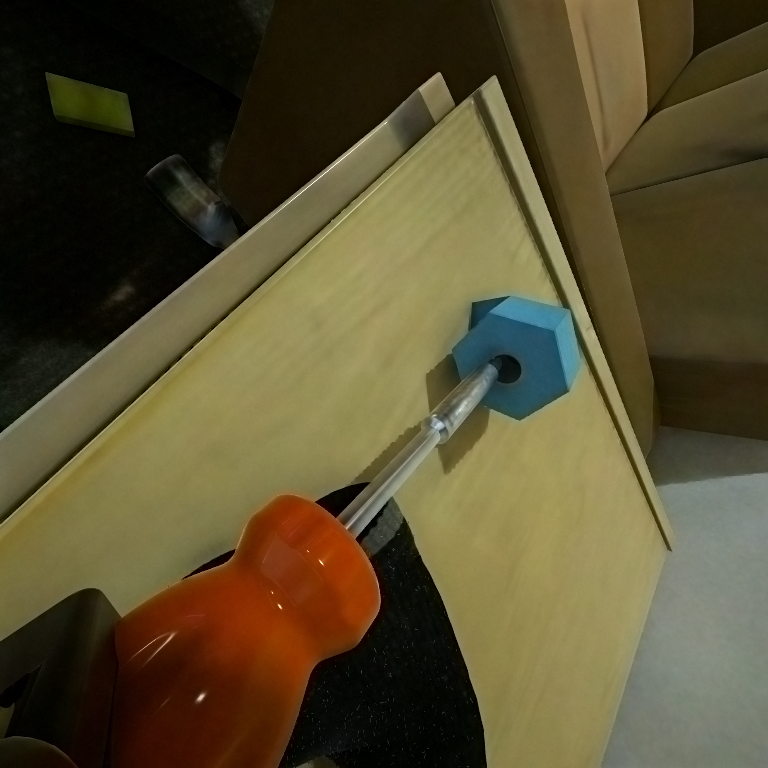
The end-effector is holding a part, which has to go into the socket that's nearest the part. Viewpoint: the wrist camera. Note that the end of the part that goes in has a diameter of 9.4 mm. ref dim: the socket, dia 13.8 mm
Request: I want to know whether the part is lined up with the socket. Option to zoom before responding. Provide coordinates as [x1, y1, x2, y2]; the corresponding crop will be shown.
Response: [440, 310, 540, 410]
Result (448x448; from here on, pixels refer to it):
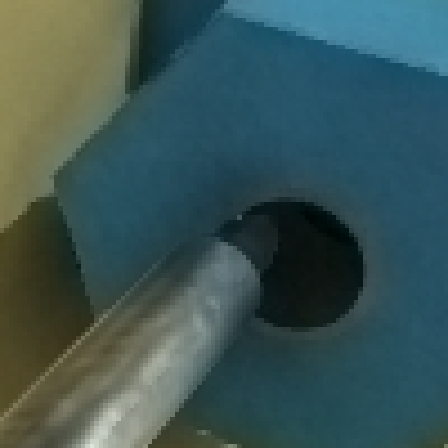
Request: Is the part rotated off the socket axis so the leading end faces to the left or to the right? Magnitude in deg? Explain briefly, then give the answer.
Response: Leading end at [266, 222]
30 mm back along its center line: [145, 354]
If it were straight, that would be at [143, 354]
The difference has a component of 2.0 px to the right
At about 12.09 px/mm, that's 2.0 / 12.09 = 0.2 mm
Its back end leans asin(0.2 / 30) = 0° that way
=> 0 deg
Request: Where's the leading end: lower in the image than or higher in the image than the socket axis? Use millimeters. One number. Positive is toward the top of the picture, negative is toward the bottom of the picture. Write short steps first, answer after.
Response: Leading end at [266, 222], socket at [290, 265]
Gap along the axis ≈ 0.4 mm
Pushed straight in, it lands at [268, 221]
Its miss has a component of 36.7 px toward the top of the picture
Scale that way ≈ 9.32 px/mm
Offset = 36.7 / 9.32 = 3.9 mm
=> 3.9
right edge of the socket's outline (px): [363, 285]
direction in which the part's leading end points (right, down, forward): [0.58, -0.42, 0.70]
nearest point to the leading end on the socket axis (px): [289, 267]
